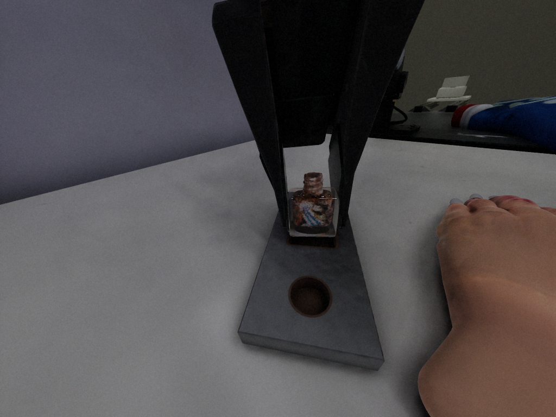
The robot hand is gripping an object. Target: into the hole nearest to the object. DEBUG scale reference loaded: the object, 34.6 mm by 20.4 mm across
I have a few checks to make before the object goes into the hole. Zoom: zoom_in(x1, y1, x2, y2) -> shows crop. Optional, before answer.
zoom_in(230, 130, 360, 260)
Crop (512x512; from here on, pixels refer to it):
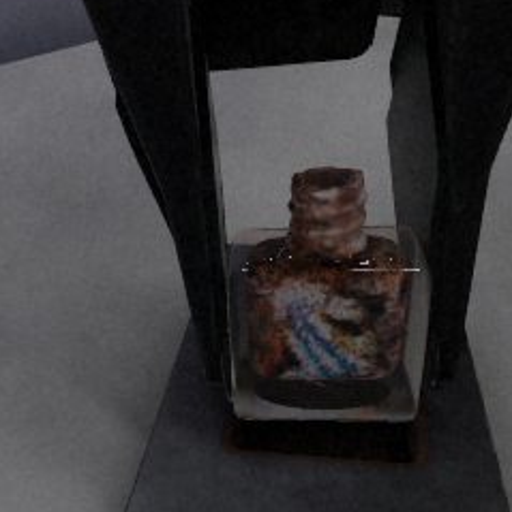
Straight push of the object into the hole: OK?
No. Twist the object 5° clockwise, as seen from its rear end. Move the object 1.6 mm further from the camera. Then guide it straight in.
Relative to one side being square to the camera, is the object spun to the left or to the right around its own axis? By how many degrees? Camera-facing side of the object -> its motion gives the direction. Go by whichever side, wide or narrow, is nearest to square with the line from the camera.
right, 4°
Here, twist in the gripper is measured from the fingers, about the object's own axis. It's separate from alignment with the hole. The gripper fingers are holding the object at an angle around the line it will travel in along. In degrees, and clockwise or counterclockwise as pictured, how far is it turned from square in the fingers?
2 degrees, clockwise
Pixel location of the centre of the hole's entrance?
(323, 417)
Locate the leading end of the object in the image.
(321, 392)
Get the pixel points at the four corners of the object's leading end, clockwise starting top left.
(238, 362), (401, 362), (418, 426), (233, 424)
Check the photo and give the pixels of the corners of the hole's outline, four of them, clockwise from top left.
(242, 378), (411, 388), (420, 464), (228, 449)
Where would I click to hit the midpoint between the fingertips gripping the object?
(328, 375)
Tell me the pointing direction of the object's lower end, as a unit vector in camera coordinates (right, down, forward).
[0.08, 0.85, 0.52]
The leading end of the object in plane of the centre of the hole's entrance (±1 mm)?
no
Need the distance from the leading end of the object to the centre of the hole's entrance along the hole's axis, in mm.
8.3 mm
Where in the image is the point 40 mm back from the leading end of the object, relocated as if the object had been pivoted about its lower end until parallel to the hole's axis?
(327, 210)
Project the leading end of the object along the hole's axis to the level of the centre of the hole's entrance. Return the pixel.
(320, 422)
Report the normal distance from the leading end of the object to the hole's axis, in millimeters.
1.8 mm
